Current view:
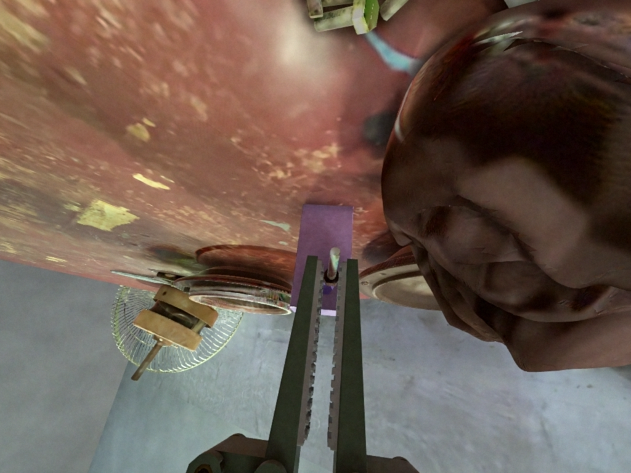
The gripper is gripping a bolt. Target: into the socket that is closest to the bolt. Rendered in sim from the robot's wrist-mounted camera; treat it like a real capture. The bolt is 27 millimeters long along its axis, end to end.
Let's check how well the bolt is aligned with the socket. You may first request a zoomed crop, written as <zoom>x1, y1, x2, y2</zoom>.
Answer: <zoom>310, 240, 410, 340</zoom>
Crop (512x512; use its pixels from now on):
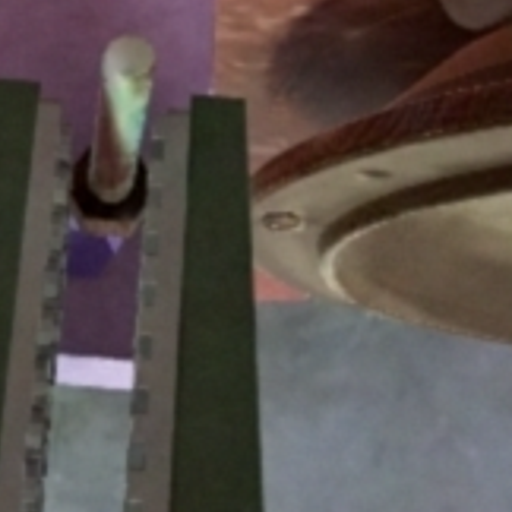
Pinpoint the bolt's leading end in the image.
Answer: [108, 199]
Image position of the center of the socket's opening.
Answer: [77, 238]
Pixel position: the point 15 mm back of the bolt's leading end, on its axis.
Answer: [114, 126]
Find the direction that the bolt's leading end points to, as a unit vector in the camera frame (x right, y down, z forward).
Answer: [0.01, 0.57, 0.82]
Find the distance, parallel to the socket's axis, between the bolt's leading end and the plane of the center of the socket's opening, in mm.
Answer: Unclear when looking along the axis: roughly 13 to 30 mm. A side view would help.
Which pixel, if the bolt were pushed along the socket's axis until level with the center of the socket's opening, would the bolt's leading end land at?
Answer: [109, 257]
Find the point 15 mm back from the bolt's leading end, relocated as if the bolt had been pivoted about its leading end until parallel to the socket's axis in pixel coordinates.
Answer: [107, 155]
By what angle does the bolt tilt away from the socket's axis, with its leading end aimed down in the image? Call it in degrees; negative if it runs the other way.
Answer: 10.5
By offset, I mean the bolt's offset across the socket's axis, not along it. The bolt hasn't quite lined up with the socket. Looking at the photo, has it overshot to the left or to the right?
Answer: It has overshot to the right.
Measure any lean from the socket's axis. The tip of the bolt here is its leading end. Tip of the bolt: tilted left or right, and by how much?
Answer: Left by 2.6°
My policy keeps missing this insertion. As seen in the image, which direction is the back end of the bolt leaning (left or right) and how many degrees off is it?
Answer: Right, 2.6 degrees
